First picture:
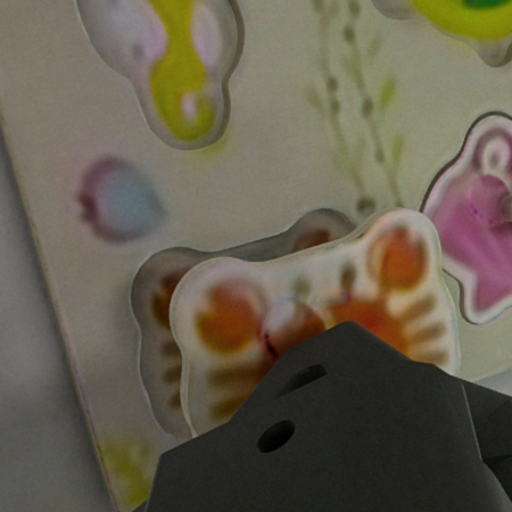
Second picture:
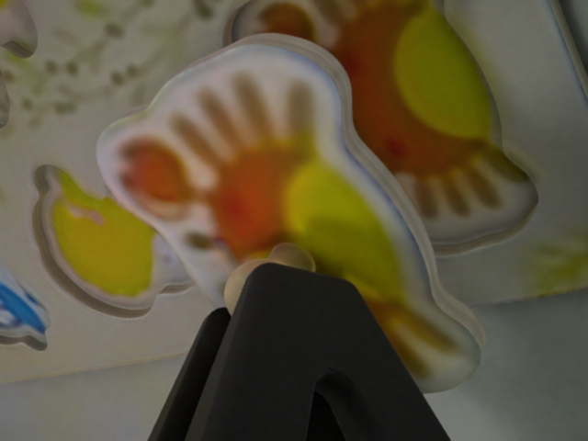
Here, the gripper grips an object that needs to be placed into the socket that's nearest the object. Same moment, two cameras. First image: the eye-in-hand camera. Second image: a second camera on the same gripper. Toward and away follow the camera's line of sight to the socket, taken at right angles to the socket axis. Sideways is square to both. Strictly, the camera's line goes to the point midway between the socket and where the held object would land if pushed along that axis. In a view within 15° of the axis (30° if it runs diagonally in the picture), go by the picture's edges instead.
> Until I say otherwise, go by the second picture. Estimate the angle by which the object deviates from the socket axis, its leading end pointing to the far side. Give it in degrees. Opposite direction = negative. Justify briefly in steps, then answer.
Leading end at (290, 243)
10 mm back along its center line: (261, 286)
If it were straight, that would be at (259, 285)
The difference has a component of 0.5 px to the far side
At about 4.83 px/mm, that's 0.5 / 4.83 = 0.1 mm
Its back end leans asin(0.1 / 10) = 1° that way, so its leading end points to the near side
So: -1
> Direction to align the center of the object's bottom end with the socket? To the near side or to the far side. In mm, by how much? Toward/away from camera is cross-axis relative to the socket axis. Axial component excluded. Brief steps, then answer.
The second picture: leading end at (290, 243), socket at (372, 123)
The first picture: leading end at (320, 341), socket at (262, 323)
Let g be the gap along the axis, d the offset away from the second picture's camera, and s the offset to the right in the second picture
s ≈ 0.6 mm
In the second picture it looks 21.0 mm out along the axis: 0.54 g + 0.84 d = 21.0
In the first picture it looks 11.5 mm out along the axis: 0.48 g - 0.81 d - 0.33 s = 11.5
Solving: g = 31.9 mm, d = 4.5 mm
So: 4.5 mm to the near side
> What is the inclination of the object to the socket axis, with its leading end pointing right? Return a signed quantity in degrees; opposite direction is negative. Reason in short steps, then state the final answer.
Leading end at (290, 243)
10 mm back along its center line: (261, 286)
If it were straight, that would be at (259, 285)
The difference has a component of 2.1 px right
At about 7.34 px/mm, that's 2.1 / 7.34 = 0.3 mm
Its back end leans asin(0.3 / 10) = 2° that way, so its leading end points left
So: -2
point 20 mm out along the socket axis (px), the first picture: (305, 341)
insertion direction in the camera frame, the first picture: [-0.48, -0.19, 0.86]
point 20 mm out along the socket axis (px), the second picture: (331, 180)
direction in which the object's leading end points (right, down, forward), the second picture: [0.39, -0.57, 0.73]
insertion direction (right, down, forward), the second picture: [0.41, -0.54, 0.73]
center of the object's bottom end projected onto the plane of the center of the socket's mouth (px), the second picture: (363, 143)
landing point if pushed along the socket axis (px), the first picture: (248, 311)
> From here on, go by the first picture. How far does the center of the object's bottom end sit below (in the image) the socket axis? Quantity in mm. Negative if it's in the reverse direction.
-1.1
